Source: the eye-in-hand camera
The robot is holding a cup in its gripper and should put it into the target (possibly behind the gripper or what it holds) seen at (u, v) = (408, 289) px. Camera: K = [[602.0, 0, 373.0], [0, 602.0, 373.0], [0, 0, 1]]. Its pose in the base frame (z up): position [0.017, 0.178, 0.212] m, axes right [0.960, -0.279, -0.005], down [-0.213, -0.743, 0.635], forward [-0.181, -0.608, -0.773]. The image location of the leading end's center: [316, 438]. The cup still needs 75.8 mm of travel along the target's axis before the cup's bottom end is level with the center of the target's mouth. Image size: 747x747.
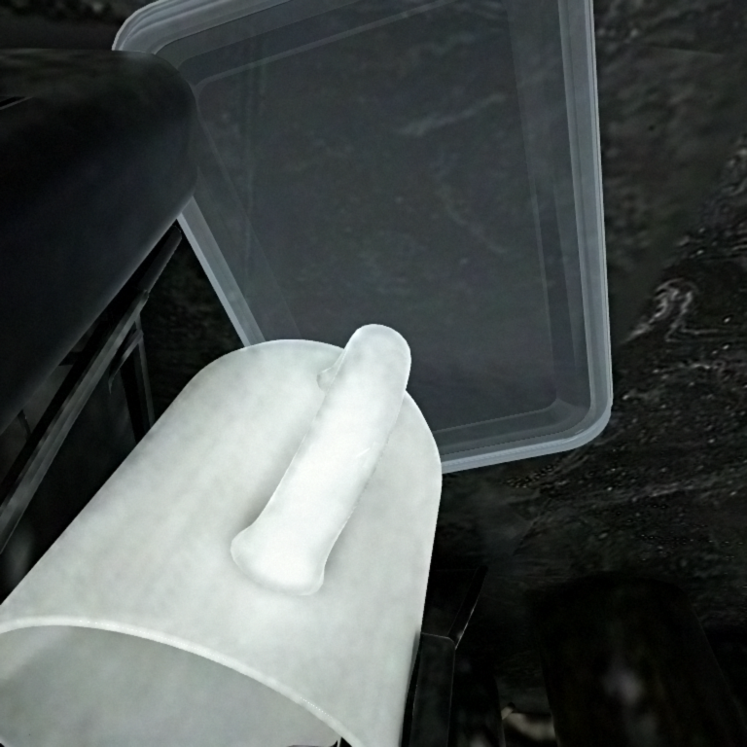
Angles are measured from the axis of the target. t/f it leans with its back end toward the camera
true
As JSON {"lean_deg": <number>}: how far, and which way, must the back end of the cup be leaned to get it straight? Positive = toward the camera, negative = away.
{"lean_deg": -5.2}
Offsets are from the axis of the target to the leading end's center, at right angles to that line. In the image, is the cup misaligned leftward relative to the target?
Yes
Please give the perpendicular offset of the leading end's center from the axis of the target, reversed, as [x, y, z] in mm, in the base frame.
[30.2, -4.1, 0.0]
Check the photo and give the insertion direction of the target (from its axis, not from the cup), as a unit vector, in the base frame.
[0.00, 0.00, -1.00]
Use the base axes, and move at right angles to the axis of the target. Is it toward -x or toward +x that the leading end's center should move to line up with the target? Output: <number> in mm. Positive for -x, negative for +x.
-30
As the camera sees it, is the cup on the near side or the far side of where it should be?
the far side
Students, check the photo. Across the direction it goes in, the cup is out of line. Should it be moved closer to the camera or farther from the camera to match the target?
Closer
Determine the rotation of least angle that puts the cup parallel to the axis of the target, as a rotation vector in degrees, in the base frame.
[8, 9, 0]
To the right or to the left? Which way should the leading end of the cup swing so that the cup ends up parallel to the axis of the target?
left
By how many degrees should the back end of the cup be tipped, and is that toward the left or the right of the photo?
11.2°, toward the right.
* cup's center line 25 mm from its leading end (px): [289, 499]
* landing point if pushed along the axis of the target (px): [331, 299]
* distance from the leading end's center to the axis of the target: 30 mm
